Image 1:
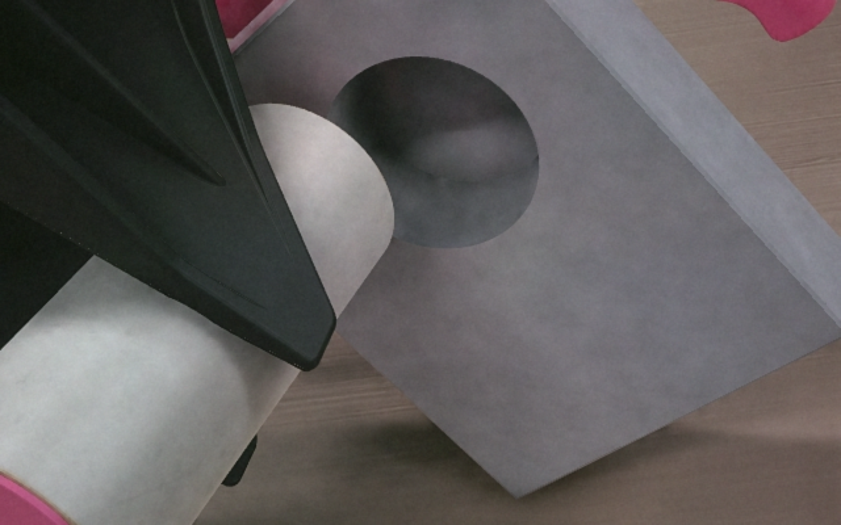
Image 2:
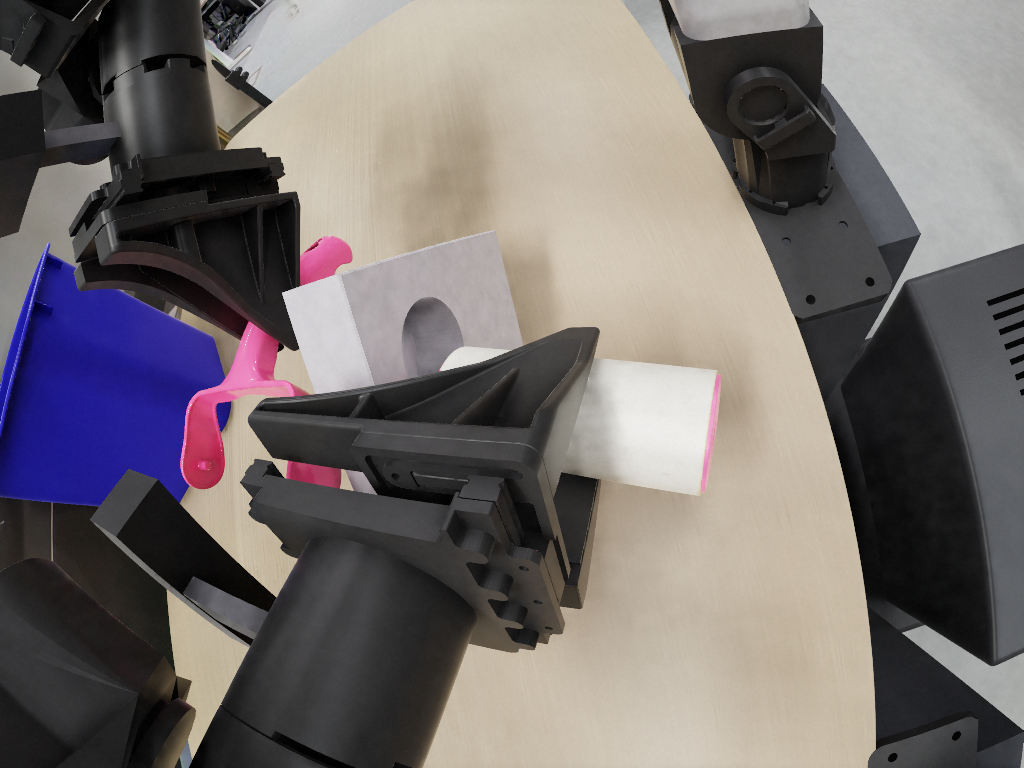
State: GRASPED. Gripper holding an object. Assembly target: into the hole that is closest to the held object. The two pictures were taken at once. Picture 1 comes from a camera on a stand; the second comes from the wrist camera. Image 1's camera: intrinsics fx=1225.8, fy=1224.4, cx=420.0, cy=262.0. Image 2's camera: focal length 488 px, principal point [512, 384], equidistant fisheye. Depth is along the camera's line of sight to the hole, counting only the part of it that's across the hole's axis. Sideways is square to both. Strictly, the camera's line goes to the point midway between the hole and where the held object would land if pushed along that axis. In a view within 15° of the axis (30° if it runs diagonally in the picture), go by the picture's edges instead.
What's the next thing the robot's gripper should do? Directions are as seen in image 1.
Swing the object's back end 7 degrees to the right and 8 degrees nearer to the camera, pivoting on its leading end. Move the object 20 mm to the right and 11 mm nearer to the camera. Then push it straight in.
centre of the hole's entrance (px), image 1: [429, 157]
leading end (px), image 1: [304, 188]
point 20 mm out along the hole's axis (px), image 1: [406, 206]
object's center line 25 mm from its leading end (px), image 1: [245, 259]
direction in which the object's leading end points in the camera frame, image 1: [0.40, -0.60, 0.69]
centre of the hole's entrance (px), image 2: [436, 350]
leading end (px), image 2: [459, 398]
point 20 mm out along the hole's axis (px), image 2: [474, 344]
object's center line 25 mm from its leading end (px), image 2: [514, 406]
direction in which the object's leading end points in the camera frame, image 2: [-0.89, -0.11, 0.44]
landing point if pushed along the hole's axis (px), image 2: [429, 400]
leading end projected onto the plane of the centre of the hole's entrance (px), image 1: [327, 150]
